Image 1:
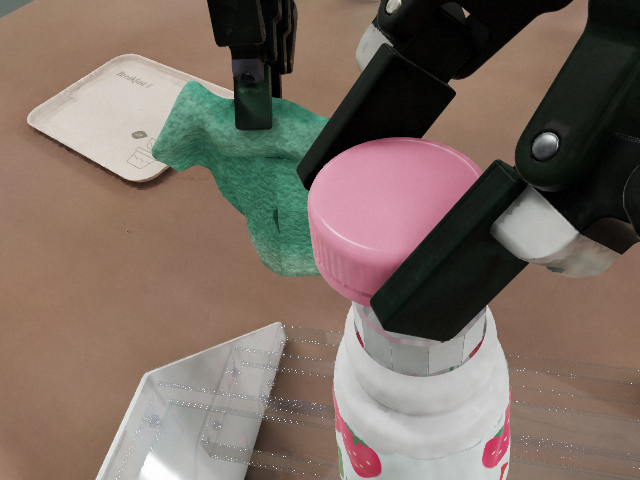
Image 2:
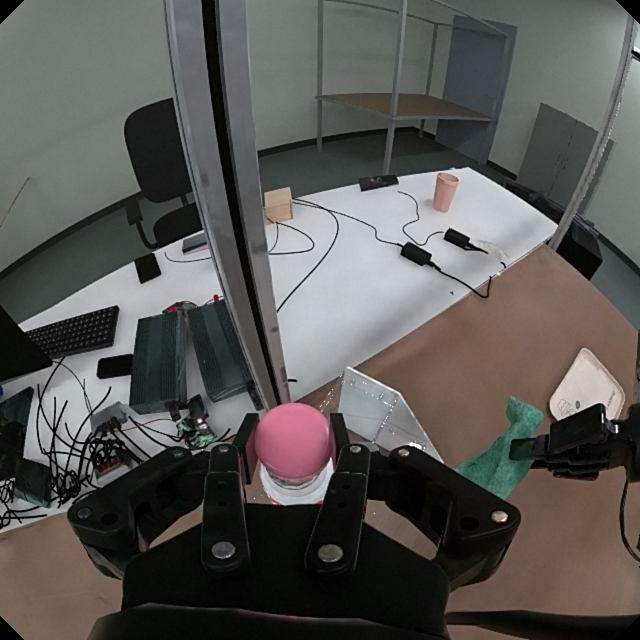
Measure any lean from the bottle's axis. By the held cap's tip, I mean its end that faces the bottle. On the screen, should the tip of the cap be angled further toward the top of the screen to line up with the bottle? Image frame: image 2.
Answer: No
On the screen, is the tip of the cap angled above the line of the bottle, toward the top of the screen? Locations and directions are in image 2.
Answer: Yes
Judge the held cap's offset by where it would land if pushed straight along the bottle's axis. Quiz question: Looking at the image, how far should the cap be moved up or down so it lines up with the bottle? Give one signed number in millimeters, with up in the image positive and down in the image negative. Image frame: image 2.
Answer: -4 mm
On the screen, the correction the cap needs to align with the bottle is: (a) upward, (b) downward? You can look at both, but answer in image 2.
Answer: (b) downward
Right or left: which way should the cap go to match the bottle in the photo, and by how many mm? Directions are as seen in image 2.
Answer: Left, 3 mm
